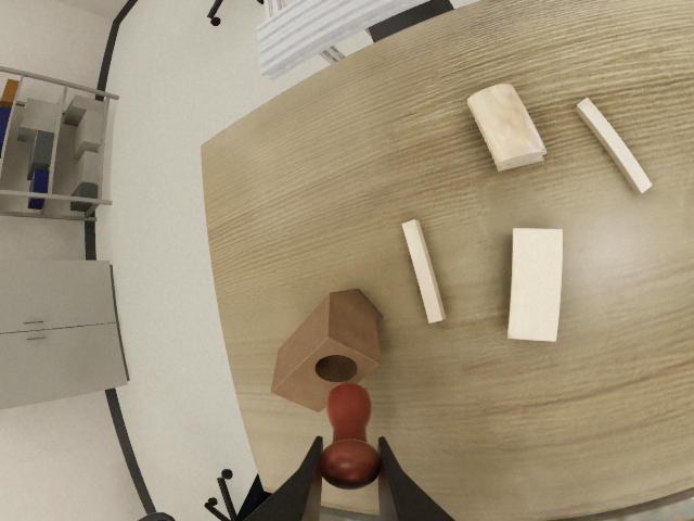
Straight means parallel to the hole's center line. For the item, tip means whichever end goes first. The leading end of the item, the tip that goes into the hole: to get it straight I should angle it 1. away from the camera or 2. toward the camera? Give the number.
2

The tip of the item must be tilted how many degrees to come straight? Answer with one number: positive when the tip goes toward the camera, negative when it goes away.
+14°

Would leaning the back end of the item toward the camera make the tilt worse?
Yes

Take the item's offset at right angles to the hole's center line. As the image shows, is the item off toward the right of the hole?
Yes

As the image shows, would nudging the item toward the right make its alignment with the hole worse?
Yes
